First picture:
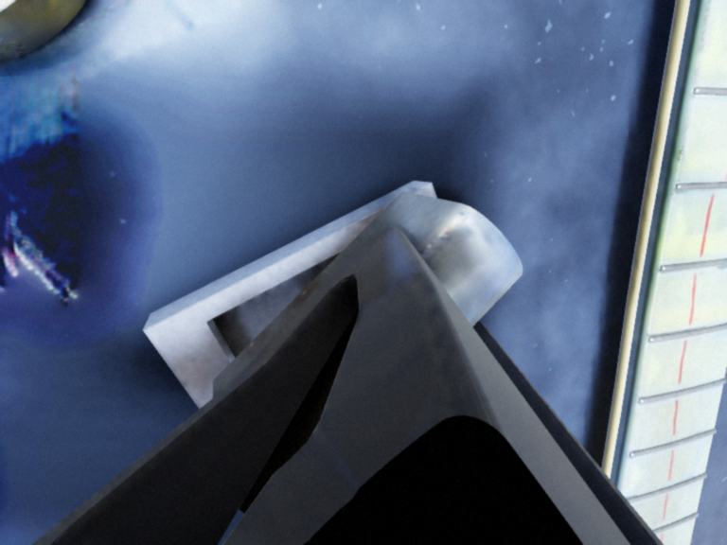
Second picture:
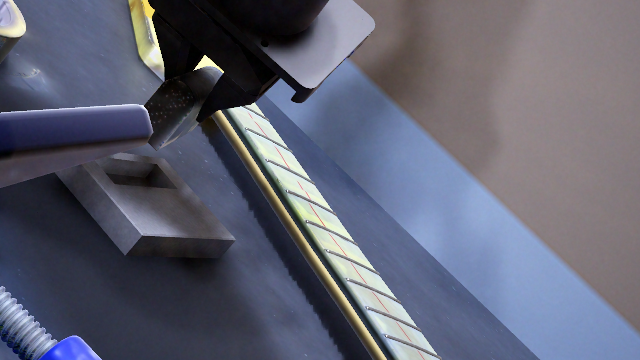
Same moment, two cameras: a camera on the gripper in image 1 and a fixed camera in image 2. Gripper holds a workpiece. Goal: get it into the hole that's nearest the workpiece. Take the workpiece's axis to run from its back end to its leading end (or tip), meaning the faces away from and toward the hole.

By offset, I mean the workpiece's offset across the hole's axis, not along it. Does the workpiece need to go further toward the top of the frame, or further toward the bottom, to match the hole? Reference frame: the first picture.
Further toward the bottom
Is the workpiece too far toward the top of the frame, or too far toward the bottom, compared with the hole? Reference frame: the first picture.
Too far toward the top
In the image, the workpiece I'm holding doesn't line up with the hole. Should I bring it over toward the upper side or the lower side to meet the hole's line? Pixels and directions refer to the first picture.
lower
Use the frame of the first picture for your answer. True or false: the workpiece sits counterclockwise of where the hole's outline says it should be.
True.
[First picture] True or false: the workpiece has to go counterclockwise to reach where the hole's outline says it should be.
False.
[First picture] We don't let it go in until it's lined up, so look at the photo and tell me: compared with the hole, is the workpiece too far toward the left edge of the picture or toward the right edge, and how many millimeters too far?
Toward the left edge, 1.7 mm
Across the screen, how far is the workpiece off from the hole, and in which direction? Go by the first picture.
1.7 mm to the left
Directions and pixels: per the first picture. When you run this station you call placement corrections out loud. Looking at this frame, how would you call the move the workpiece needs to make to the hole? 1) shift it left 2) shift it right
2
